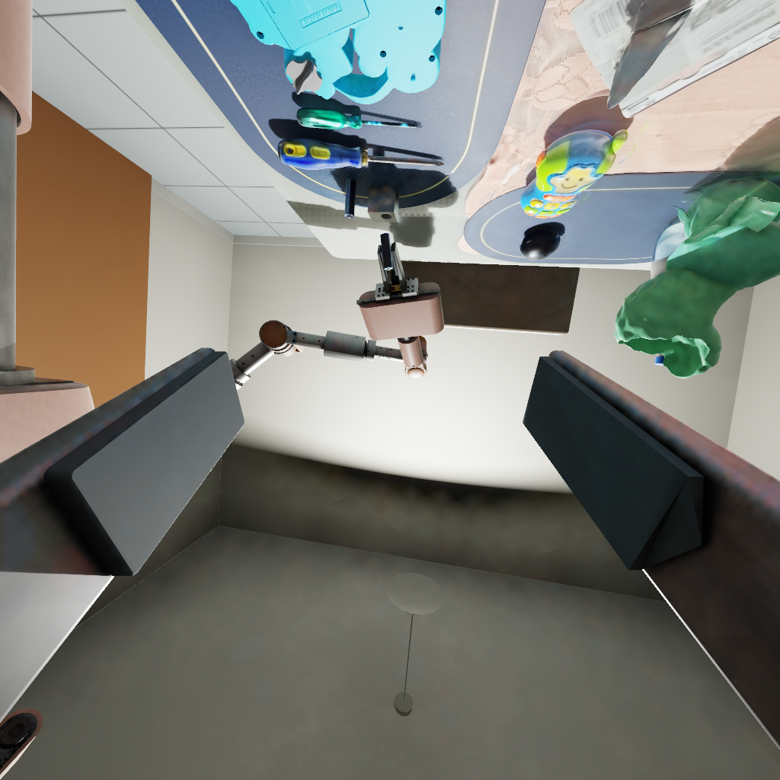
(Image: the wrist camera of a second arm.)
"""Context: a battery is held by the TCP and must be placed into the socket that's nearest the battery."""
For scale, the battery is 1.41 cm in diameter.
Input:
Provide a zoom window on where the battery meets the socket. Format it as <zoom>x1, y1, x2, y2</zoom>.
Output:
<zoom>350, 200, 450, 300</zoom>
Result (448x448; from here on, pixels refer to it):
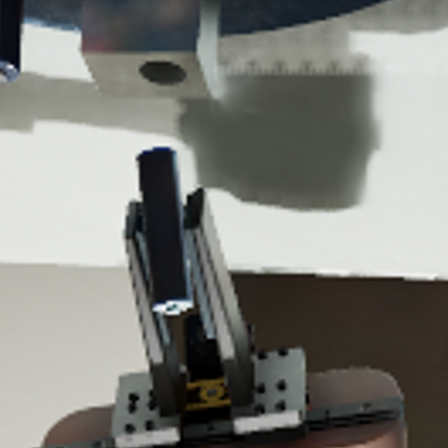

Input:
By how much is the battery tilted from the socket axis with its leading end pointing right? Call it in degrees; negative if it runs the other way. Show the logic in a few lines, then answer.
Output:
Leading end at (156, 152)
50 mm back along its center line: (173, 310)
If it were straight, that would be at (143, 306)
The difference has a component of 30.5 px right
At about 2.95 px/mm, that's 30.5 / 2.95 = 10.3 mm
Its back end leans asin(10.3 / 50) = 12° that way, so its leading end points left
Final answer: -12

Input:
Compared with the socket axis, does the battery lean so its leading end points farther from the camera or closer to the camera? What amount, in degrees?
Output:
closer, 6 degrees
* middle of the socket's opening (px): (163, 72)
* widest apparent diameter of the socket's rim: 47 px
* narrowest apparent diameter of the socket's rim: 24 px
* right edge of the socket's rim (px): (186, 75)
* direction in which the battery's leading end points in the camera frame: [-0.11, -0.98, -0.19]
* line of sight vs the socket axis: 64 degrees
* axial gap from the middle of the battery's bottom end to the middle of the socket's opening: 26.5 mm
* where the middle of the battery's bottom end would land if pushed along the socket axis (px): (163, 70)
